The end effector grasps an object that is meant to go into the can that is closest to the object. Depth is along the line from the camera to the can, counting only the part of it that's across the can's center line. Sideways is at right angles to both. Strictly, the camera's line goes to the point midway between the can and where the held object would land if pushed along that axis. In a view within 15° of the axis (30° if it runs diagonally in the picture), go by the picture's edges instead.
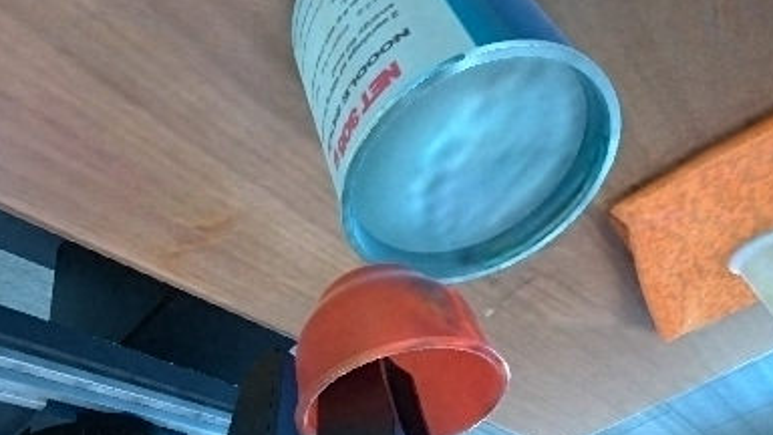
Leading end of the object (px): (372, 300)
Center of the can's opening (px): (478, 188)
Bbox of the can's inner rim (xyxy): [351, 59, 611, 279]
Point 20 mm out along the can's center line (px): (510, 249)
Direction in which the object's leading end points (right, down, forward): [-0.16, -0.80, 0.58]
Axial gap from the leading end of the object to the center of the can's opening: 9.0 mm
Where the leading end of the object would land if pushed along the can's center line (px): (364, 274)
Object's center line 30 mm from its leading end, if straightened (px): (404, 402)
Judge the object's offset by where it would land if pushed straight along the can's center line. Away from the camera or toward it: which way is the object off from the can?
away
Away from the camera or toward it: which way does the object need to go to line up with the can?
toward
